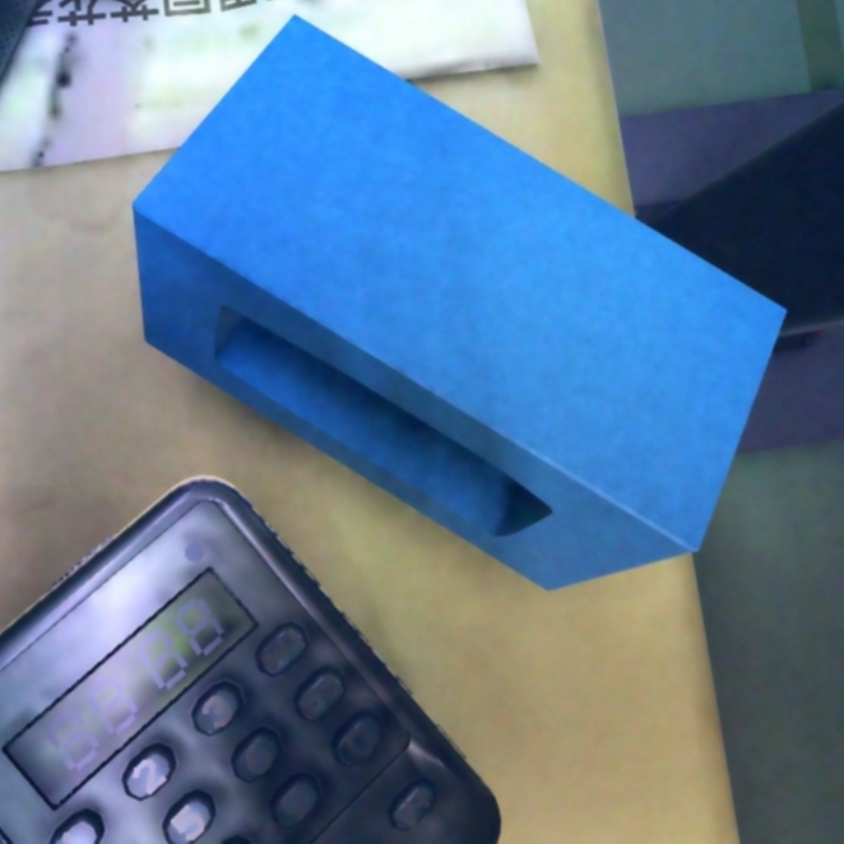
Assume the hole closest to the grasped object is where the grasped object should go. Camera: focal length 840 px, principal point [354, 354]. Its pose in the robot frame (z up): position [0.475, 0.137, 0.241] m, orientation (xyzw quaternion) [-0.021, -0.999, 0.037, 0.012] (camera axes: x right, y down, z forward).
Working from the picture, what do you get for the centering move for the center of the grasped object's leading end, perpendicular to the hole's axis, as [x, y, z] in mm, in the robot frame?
[14.2, -1.7, -18.1]
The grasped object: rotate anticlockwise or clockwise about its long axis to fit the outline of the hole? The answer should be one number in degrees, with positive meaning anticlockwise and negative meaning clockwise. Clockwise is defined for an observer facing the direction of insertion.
8
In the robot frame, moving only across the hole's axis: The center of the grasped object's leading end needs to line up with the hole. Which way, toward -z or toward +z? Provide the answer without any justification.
-z
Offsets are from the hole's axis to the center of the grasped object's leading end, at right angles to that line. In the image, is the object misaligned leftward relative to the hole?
No
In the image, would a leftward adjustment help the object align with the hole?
Yes
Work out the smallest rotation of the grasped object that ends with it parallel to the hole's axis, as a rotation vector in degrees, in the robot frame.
[5, -11, 16]
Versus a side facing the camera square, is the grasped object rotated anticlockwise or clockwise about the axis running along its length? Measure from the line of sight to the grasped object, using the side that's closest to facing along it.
clockwise
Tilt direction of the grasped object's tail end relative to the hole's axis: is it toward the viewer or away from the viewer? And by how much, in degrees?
away, 9 degrees
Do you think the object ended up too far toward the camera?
Yes
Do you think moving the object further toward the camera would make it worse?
Yes
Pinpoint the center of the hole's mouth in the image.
[371, 428]
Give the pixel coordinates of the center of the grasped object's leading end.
[354, 625]
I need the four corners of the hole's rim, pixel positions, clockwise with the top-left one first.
[219, 295], [565, 509], [499, 540], [212, 362]
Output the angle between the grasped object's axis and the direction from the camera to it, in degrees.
89 degrees
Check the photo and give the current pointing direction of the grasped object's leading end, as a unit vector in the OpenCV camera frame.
[0.75, -0.63, 0.22]
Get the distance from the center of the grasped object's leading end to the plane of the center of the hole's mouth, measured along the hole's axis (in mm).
37 mm
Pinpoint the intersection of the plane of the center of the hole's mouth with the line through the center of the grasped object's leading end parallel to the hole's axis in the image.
[457, 435]
